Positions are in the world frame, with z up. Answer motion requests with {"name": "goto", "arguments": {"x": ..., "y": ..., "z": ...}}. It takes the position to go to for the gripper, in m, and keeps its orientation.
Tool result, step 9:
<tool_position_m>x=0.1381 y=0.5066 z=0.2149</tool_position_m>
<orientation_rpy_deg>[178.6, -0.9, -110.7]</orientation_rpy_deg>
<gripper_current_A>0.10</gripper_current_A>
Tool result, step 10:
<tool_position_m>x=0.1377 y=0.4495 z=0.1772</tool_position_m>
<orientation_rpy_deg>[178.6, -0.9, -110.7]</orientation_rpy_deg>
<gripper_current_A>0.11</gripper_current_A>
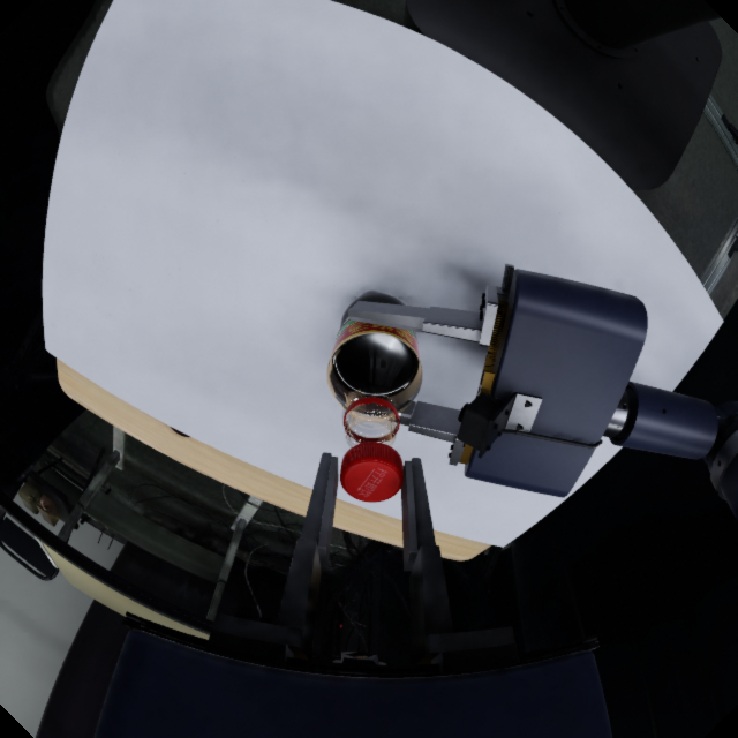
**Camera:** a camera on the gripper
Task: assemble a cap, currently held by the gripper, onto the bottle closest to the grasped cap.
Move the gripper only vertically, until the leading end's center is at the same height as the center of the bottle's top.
{"name": "goto", "arguments": {"x": 0.1377, "y": 0.4495, "z": 0.1641}}
